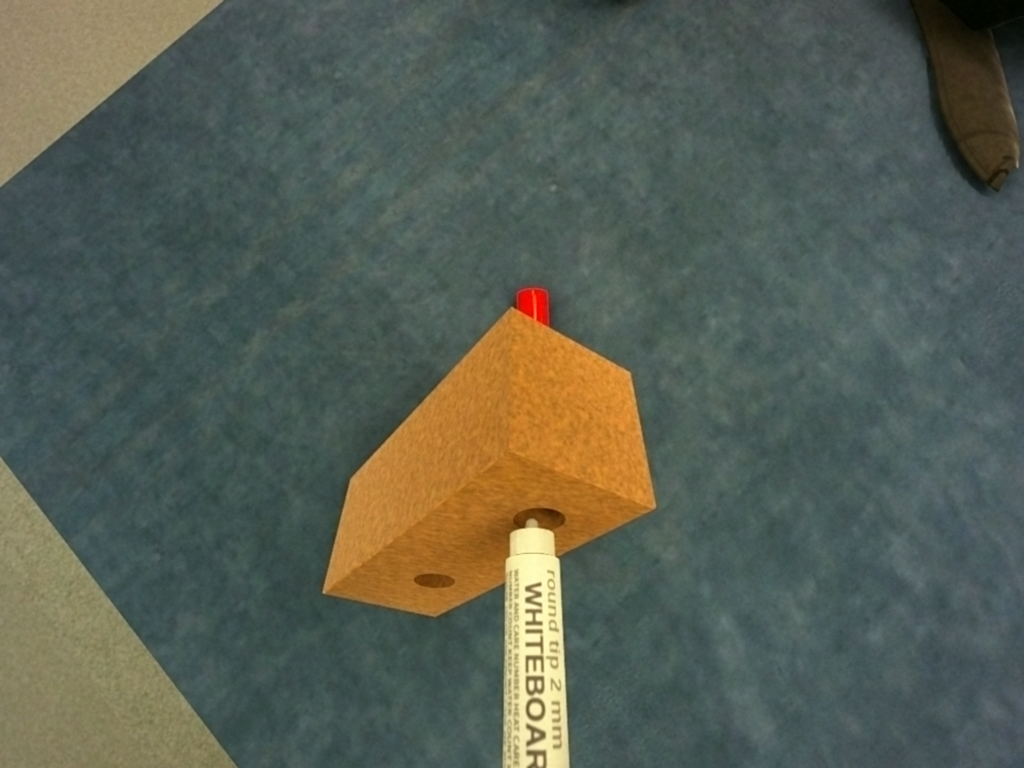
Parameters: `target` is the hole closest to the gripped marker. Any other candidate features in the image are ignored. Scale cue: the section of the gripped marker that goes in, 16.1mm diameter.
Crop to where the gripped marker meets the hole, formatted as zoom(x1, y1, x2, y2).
zoom(310, 478, 600, 768)
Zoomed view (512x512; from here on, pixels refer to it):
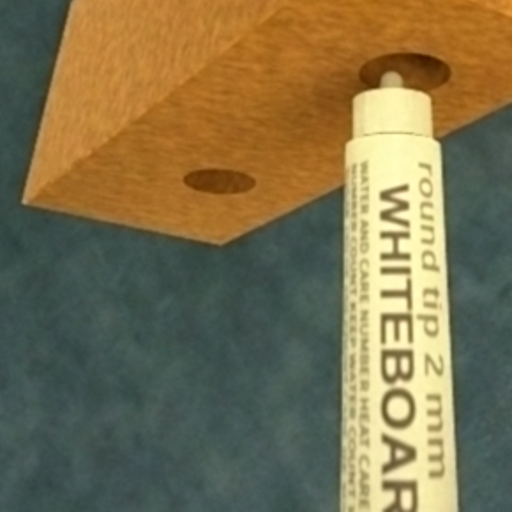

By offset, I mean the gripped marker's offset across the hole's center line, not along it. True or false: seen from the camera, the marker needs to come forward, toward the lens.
False

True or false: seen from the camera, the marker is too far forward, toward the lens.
True

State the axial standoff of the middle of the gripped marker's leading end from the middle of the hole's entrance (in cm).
0.28 cm

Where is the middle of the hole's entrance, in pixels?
(404, 74)

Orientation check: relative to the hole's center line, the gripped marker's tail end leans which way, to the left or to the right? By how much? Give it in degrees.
0°

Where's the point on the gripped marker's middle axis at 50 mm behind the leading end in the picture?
(397, 405)

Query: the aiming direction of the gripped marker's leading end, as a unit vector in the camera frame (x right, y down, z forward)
[0.00, -0.83, 0.56]

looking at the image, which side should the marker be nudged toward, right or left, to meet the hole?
right

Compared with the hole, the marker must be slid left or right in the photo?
Right

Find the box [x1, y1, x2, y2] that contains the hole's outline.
[358, 52, 451, 93]

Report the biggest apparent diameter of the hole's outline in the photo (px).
93 px

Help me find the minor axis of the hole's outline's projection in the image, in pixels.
41 px

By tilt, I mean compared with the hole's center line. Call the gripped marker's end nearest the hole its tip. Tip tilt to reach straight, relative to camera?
7° away from the camera.

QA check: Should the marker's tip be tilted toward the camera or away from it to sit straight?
The tip should be tilted 7° away from the camera.

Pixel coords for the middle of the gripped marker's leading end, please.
(391, 72)

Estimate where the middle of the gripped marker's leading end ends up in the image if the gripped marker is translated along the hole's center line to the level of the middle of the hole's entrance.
(391, 57)
